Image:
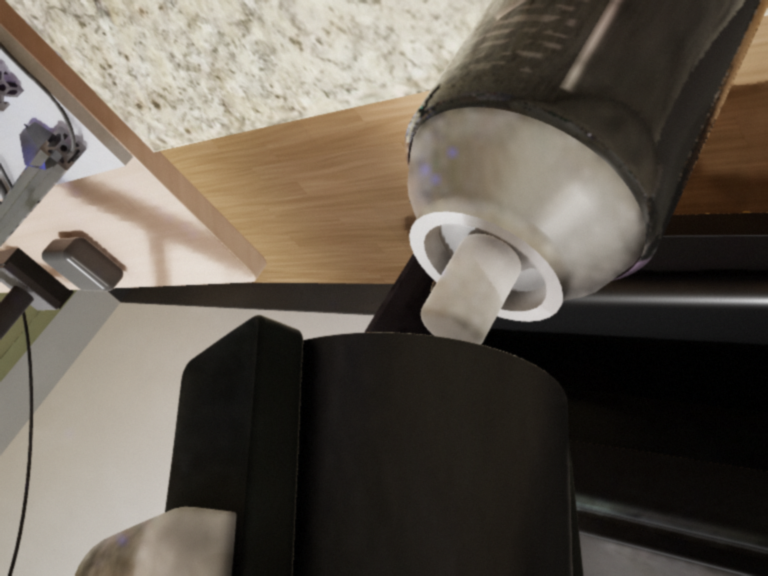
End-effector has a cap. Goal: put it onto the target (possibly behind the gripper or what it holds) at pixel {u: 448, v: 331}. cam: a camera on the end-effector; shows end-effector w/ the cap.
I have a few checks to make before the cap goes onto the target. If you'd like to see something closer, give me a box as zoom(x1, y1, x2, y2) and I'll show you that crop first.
zoom(200, 116, 660, 576)
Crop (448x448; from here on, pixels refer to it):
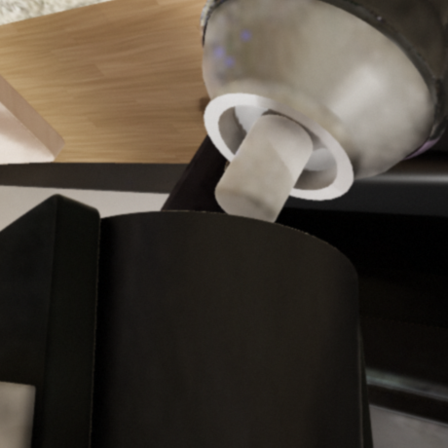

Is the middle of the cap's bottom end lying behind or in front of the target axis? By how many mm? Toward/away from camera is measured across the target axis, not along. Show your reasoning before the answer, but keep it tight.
Leading end at (198, 277), target at (242, 209)
Gap along the axis ≈ 16.2 mm
Pushed straight on, it lands at (242, 200)
Its miss has a component of 8.5 px toward the viewer
Scale that way ≈ 2.43 px/mm
Offset = 8.5 / 2.43 = 3.5 mm
Final answer: 3.5 mm in front

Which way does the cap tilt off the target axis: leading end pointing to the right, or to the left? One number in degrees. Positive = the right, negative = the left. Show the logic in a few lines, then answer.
Leading end at (198, 277)
20 mm back along its center line: (189, 400)
If it were straight, that would be at (137, 384)
The difference has a component of 53.3 px to the right
At about 6.56 px/mm, that's 53.3 / 6.56 = 8.1 mm
Its rear end leans asin(8.1 / 20) = 24° that way, so its leading end points to the left
Final answer: -24

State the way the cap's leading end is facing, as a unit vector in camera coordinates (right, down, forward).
[0.08, -0.88, 0.48]

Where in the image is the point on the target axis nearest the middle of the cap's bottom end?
(199, 286)
